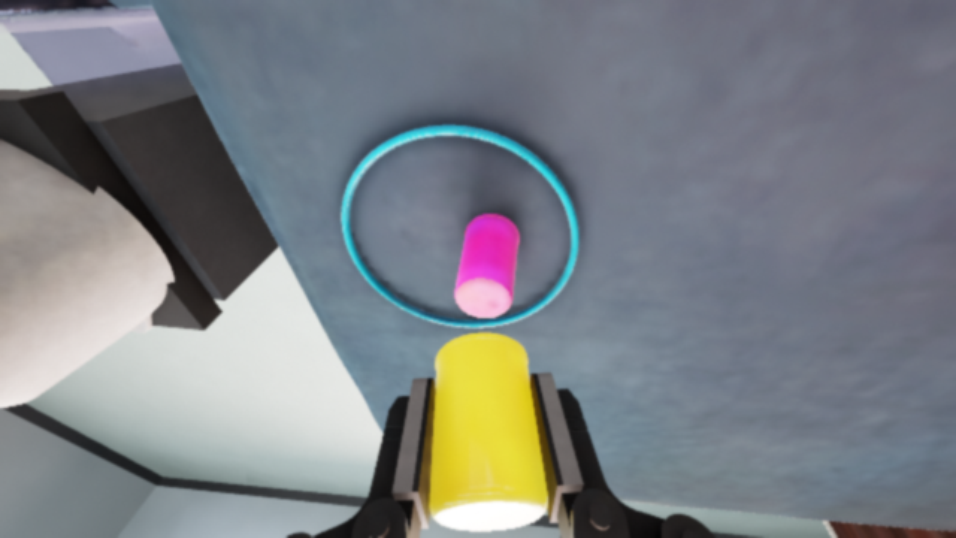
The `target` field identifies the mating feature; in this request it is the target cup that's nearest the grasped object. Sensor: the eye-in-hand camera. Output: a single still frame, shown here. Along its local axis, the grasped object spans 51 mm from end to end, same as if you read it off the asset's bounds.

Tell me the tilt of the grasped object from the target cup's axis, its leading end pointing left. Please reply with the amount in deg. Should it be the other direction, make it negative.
9

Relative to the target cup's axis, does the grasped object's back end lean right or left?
Right
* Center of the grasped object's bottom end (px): x=481, y=362
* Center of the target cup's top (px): x=482, y=300
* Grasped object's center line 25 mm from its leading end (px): x=484, y=424
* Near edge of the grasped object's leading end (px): x=485, y=332
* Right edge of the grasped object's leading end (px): x=526, y=362
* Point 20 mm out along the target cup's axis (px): x=478, y=332
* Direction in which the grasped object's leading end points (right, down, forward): [-0.04, -0.63, 0.77]
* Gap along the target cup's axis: 33.1 mm
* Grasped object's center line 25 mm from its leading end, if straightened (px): x=474, y=423
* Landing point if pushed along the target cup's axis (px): x=488, y=303
